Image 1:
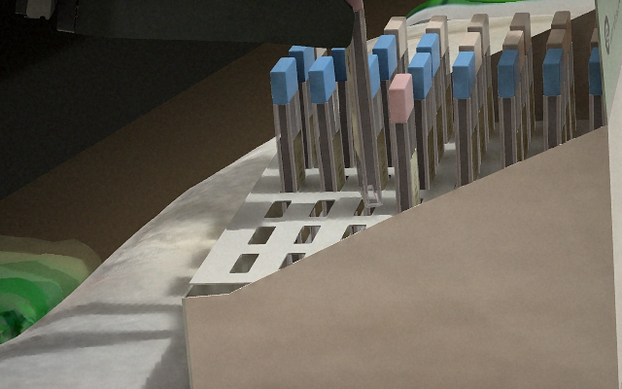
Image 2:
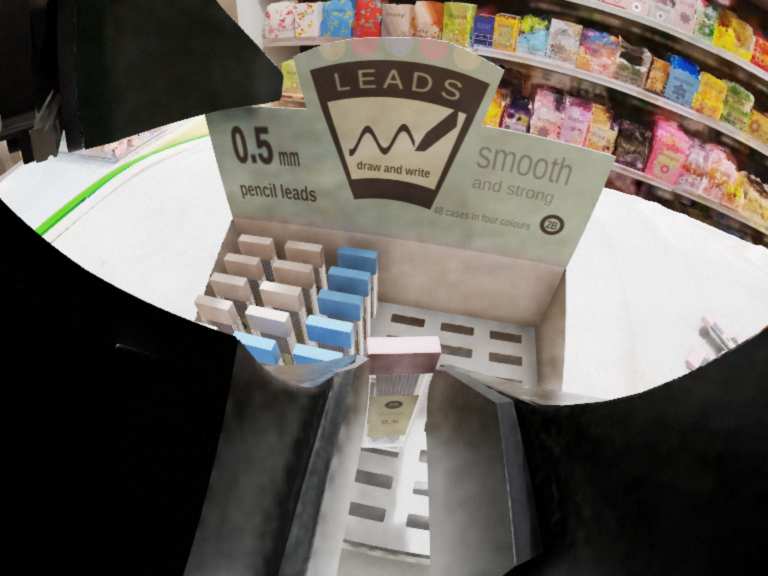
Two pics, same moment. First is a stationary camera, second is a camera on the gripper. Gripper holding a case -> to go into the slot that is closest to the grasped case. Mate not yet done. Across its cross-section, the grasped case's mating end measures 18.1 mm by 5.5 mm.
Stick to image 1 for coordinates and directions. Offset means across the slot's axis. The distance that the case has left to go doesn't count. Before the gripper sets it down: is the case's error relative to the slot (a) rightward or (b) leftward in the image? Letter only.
a

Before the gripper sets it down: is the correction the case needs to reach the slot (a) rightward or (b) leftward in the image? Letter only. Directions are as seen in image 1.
b

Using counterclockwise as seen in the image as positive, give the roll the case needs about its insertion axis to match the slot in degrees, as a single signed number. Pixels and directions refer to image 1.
-16

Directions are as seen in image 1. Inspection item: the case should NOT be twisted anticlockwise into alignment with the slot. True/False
True

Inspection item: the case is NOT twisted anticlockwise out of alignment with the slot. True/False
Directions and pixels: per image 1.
False

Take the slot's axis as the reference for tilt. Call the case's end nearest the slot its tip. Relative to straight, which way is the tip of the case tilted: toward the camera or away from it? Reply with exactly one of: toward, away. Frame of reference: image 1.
away

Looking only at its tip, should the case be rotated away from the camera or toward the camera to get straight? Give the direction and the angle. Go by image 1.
Toward the camera, 3°

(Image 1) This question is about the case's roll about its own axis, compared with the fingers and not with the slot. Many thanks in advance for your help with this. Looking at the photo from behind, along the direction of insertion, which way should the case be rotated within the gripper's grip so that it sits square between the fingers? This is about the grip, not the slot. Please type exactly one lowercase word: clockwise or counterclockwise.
clockwise

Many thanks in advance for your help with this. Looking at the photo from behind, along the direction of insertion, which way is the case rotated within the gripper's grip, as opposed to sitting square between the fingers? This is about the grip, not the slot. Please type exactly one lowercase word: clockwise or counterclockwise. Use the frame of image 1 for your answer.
counterclockwise

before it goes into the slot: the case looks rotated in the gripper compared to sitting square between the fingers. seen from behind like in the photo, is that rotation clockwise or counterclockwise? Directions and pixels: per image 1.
counterclockwise

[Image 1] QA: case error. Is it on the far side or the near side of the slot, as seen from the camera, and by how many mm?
Near side, 1.8 mm
